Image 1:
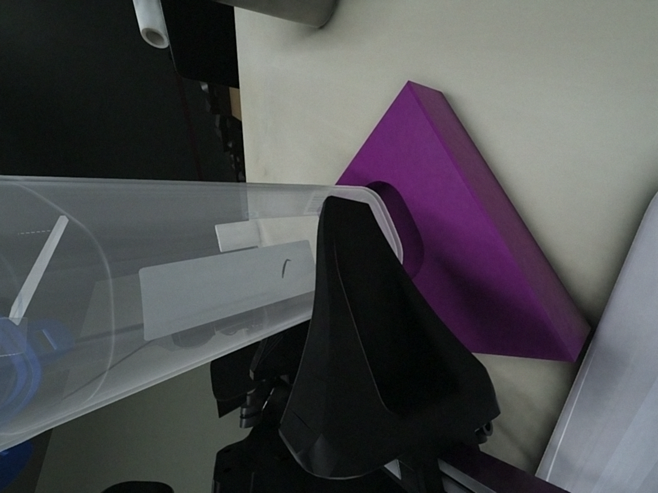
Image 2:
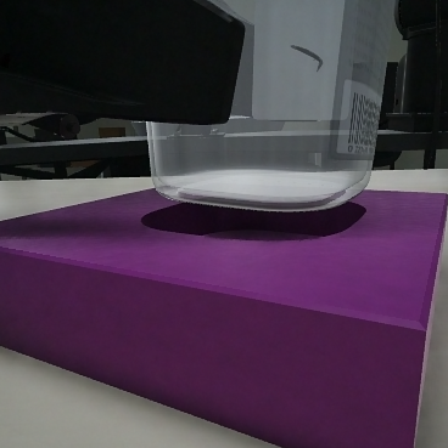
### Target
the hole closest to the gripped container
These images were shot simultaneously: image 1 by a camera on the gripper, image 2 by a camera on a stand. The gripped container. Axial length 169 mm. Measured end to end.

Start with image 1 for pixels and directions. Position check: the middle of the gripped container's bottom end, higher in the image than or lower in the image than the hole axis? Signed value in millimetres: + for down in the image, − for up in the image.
0.5
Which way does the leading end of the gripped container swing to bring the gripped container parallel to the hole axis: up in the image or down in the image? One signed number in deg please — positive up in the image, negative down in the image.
2
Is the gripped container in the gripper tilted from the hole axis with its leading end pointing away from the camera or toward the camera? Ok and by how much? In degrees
toward, 1°
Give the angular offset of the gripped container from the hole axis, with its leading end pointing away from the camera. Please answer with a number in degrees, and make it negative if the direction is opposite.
-1
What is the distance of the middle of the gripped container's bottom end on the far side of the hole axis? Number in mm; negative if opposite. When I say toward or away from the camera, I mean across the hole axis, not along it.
4.2
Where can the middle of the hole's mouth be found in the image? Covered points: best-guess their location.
(373, 238)
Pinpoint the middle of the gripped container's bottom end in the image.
(363, 241)
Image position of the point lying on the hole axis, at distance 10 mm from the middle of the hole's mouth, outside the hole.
(361, 241)
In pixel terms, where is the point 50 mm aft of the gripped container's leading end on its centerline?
(287, 256)
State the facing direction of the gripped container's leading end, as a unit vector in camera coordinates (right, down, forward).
[0.86, -0.16, 0.49]
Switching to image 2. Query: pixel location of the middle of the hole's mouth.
(256, 211)
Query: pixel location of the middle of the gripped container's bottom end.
(263, 192)
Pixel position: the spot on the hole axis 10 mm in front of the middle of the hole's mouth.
(255, 179)
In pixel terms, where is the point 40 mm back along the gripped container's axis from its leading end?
(266, 53)
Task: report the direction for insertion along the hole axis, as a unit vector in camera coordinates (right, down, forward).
[0.03, 0.96, 0.27]
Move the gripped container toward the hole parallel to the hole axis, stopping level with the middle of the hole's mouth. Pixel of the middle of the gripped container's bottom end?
(263, 209)
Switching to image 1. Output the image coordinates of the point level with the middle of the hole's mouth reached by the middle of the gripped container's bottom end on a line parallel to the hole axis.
(369, 240)
